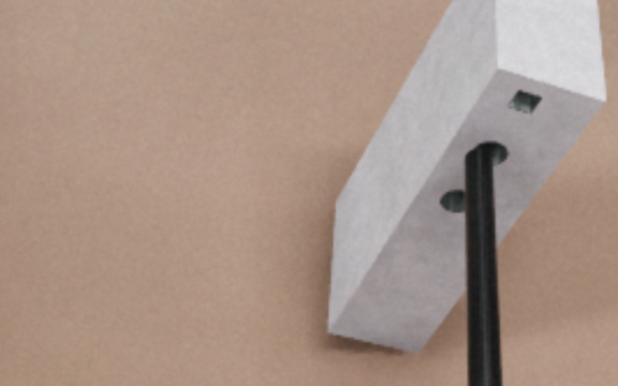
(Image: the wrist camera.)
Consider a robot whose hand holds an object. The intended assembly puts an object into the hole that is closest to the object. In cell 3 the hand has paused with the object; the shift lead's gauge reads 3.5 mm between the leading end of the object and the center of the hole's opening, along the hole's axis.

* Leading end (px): x=478, y=160
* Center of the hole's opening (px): x=490, y=153
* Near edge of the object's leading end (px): x=478, y=148
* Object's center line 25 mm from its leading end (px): x=480, y=237
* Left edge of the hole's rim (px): x=473, y=154
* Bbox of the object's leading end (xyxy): [464, 148, 492, 171]
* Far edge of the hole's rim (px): x=490, y=164
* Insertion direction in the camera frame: [-0.03, -0.78, 0.62]
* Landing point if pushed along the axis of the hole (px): x=478, y=147
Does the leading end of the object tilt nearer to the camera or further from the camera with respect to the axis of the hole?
Further
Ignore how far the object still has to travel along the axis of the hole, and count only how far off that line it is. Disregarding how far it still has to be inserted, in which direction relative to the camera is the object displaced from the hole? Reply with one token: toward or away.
toward
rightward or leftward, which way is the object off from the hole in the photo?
leftward
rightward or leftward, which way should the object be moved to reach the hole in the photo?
rightward
